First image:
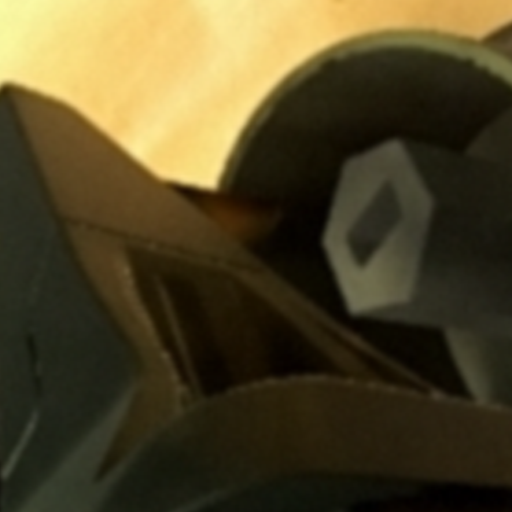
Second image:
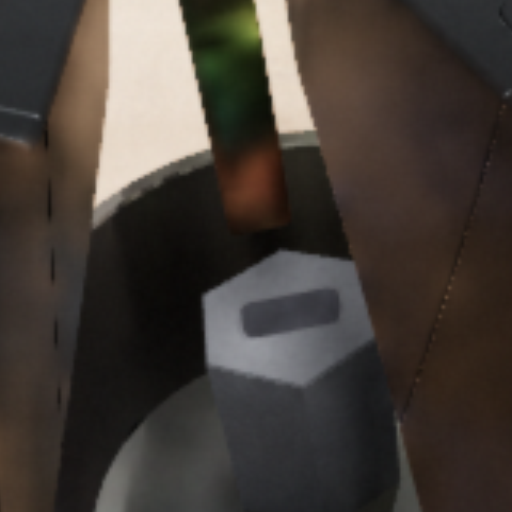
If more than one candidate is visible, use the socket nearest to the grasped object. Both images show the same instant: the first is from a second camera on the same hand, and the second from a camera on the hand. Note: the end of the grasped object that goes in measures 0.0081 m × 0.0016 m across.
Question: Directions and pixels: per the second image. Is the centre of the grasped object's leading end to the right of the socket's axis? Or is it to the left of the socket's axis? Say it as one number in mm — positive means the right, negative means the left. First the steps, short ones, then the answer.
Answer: Leading end at (261, 229), socket at (291, 312)
Gap along the axis ≈ 18.3 mm
Pushed straight in, it lands at (280, 328)
Its miss has a component of 13.2 px to the left
Scale that way ≈ 7.4 px/mm
Offset = 13.2 / 7.4 = 1.8 mm
Answer: -1.8
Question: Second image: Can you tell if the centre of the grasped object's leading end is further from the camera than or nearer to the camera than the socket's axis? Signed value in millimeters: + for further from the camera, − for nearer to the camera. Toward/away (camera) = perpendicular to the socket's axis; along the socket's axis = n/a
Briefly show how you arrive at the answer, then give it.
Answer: The second image: leading end at (261, 229), socket at (291, 312)
The first image: leading end at (274, 226), socket at (374, 224)
Let g be the gap along the axis, d the offset away from the second image's camera, and s the offset to the right in the second image
s ≈ -1.8 mm
In the second image it looks 11.2 mm out along the axis: 0.71 g + 0.71 d + 0.01 s = 11.2
In the first image it looks 3.0 mm across the axis (down is positive): -0.64 d - 0.76 s = 3.0
Solving: g = 18.4 mm, d = -2.6 mm
Answer: -2.6
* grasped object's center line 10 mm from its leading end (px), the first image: (214, 216)
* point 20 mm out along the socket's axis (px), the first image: (265, 203)
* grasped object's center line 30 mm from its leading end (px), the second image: (221, 29)
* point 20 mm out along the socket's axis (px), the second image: (270, 204)
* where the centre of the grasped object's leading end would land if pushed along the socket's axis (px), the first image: (374, 245)
